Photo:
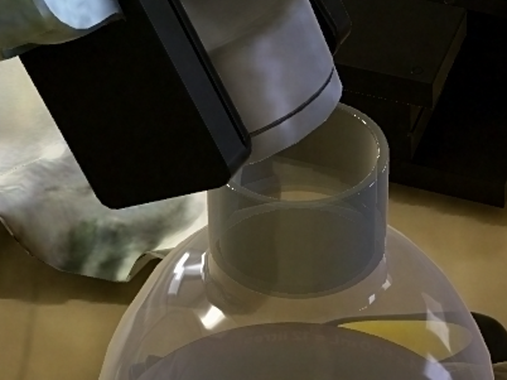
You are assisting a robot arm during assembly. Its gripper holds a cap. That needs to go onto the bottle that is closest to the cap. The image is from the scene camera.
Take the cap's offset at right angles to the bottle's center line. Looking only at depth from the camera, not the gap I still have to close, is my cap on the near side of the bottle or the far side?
It's on the near side.
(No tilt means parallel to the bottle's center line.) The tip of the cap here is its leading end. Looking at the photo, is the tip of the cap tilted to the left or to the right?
To the right.
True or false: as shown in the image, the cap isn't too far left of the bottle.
False
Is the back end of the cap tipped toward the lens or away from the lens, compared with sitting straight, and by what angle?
Away from the lens, 11°
